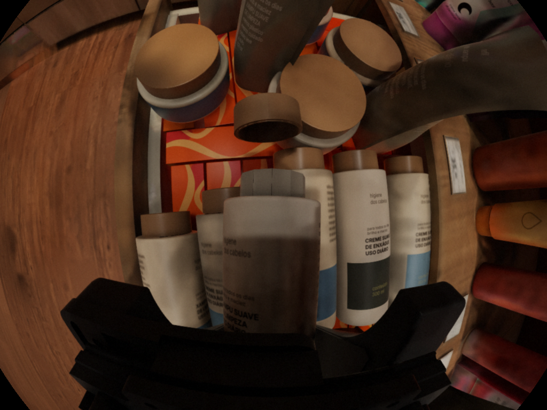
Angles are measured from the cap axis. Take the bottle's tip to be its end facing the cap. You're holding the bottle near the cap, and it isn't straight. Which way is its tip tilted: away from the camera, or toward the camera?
away

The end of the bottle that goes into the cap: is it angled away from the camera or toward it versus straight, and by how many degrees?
Away from the camera, 5.0°

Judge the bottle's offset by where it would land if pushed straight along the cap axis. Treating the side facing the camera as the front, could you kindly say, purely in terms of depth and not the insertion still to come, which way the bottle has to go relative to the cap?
Toward the back

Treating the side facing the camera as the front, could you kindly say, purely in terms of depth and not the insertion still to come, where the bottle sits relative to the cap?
In front of it

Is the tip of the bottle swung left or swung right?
It's swung right.

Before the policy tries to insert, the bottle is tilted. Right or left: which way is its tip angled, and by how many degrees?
Right, 5.5 degrees
